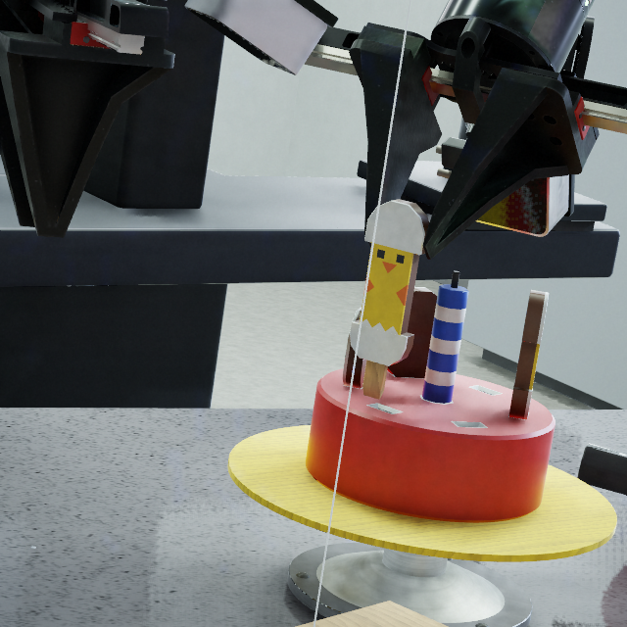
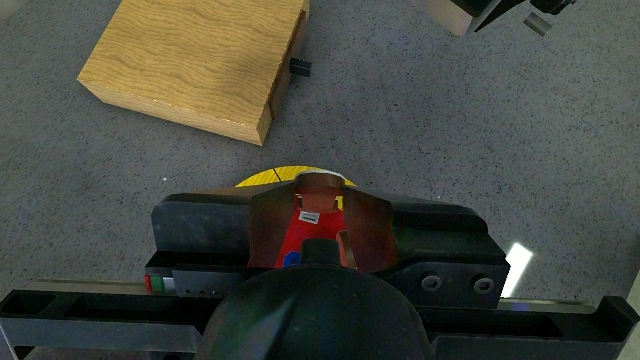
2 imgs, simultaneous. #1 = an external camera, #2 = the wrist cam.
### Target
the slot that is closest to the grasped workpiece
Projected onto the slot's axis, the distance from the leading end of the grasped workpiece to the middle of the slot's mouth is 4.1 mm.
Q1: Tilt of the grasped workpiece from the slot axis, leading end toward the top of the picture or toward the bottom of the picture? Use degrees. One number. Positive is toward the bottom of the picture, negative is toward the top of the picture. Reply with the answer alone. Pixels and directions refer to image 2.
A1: 0

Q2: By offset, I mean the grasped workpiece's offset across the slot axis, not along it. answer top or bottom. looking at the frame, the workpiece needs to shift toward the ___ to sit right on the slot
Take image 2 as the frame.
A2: bottom

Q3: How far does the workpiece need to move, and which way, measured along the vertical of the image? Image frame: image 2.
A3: 2.6 mm toward the bottom

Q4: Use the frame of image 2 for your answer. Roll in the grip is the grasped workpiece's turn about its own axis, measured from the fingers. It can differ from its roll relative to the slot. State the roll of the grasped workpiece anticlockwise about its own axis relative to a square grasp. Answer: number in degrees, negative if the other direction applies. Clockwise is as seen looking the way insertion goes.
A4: 0

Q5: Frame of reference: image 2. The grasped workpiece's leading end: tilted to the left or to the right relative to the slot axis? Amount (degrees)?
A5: right, 1 deg

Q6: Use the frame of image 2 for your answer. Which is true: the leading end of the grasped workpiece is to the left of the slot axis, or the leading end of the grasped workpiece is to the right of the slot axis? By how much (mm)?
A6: right, 5.6 mm

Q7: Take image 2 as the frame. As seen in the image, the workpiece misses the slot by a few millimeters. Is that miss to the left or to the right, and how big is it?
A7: To the right, 5.6 mm

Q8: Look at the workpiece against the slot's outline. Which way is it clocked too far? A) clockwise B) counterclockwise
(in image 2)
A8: B

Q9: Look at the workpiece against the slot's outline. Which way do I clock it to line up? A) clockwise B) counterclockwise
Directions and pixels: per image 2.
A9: A

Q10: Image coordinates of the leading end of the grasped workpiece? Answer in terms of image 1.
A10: (371, 397)

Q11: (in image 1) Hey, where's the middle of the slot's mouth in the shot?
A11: (384, 408)

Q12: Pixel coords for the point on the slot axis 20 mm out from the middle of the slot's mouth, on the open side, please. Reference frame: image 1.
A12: (392, 362)

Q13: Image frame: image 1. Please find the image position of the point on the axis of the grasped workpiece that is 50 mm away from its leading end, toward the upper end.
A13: (390, 281)

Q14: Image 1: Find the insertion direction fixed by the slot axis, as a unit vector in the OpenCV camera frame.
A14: [-0.14, 0.96, 0.22]

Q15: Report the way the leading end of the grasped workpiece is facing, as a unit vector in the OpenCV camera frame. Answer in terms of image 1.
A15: [-0.15, 0.96, 0.23]

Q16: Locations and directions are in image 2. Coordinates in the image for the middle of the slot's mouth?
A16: (309, 216)

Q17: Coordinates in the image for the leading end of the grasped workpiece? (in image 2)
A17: (316, 212)

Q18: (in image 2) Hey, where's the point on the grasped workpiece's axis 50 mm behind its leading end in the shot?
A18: (318, 195)

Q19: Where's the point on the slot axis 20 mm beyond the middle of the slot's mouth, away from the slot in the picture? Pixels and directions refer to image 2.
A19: (309, 211)

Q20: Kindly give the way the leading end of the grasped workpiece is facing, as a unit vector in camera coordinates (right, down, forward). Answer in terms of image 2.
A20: [-0.03, 0.29, 0.96]

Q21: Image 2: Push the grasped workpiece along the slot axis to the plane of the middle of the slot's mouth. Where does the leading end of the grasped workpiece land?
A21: (316, 213)

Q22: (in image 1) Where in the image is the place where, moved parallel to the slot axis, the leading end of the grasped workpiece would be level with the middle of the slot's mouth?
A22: (370, 406)

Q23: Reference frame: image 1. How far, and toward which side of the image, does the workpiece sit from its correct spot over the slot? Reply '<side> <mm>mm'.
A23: left 6.1mm

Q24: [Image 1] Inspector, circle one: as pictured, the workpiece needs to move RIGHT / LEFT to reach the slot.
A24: Right
